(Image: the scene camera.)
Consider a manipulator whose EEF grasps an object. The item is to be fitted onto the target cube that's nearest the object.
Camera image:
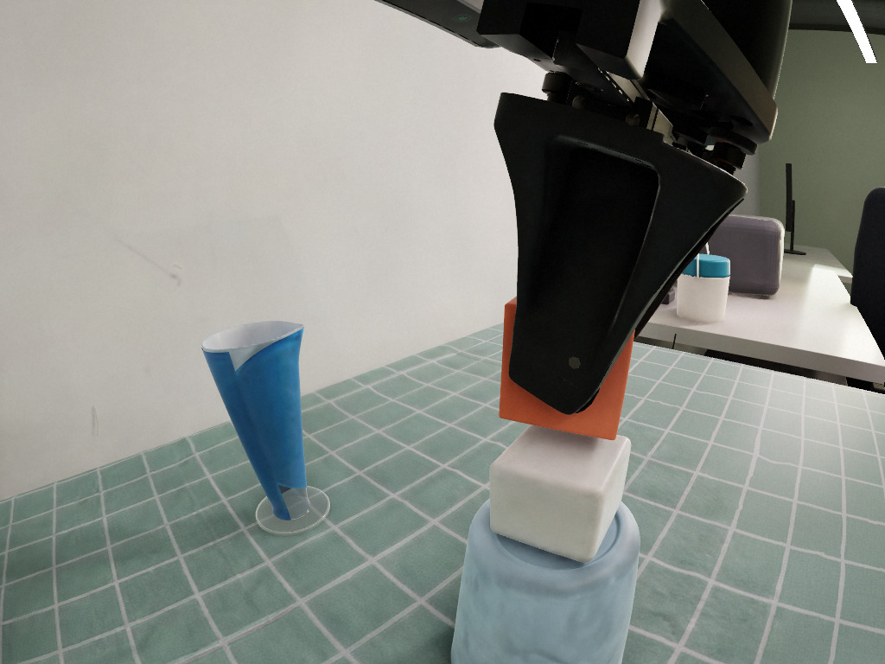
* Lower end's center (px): (566, 404)
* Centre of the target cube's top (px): (565, 449)
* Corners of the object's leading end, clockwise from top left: (529, 374), (623, 390), (615, 442), (497, 418)
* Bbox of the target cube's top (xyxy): [488, 414, 632, 496]
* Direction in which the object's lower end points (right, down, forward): [0.00, 0.95, 0.32]
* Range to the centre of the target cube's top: 12.8 cm
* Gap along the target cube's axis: 6.7 mm
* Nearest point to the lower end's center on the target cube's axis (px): (566, 430)
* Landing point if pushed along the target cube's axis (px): (565, 422)

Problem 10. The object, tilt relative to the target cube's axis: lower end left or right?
Left

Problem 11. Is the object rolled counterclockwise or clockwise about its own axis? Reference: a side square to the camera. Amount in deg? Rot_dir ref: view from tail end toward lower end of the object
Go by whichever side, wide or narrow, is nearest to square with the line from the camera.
Clockwise, 7 degrees

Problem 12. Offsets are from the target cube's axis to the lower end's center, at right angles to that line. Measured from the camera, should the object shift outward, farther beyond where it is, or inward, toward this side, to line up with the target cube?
Inward

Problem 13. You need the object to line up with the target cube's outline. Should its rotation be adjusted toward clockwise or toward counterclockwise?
It should be adjusted toward clockwise.

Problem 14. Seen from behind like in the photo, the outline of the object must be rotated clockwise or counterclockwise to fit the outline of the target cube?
clockwise

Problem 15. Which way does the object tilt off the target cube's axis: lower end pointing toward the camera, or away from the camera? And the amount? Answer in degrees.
Away, 1 degree
